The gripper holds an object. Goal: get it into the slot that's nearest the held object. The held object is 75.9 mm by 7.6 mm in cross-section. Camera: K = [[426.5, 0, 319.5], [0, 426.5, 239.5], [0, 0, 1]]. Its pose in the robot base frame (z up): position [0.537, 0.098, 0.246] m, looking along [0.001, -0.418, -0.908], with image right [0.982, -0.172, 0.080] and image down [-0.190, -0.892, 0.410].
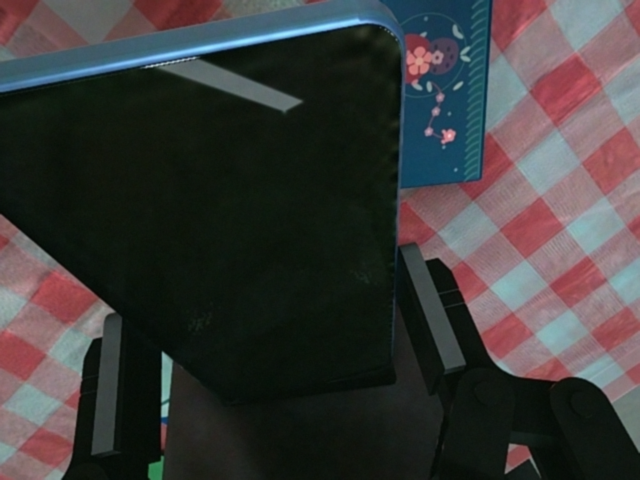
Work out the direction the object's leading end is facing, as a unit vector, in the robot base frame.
[0.01, -0.86, -0.51]
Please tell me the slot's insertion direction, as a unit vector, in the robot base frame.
[-0.06, -0.87, -0.49]
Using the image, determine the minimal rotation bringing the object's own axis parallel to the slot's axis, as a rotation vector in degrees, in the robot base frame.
[-1, 2, -3]
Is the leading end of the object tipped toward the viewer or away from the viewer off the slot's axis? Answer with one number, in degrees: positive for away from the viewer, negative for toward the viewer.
0.9
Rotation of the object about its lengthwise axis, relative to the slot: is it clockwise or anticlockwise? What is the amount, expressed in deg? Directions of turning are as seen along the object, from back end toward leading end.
anticlockwise, 4.6°
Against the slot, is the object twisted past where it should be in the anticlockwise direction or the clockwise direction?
anticlockwise
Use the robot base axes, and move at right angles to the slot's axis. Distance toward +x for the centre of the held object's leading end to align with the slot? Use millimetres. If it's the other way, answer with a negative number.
-0.7
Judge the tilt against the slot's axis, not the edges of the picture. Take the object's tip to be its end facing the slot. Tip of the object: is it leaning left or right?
Right.
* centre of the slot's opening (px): (308, 382)
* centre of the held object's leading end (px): (308, 378)
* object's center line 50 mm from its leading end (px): (288, 337)
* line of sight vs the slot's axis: 18.2°
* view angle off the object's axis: 18.2°
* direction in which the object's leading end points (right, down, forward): [0.12, 0.56, 0.82]
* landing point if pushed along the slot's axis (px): (309, 381)
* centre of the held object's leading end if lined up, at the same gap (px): (307, 379)
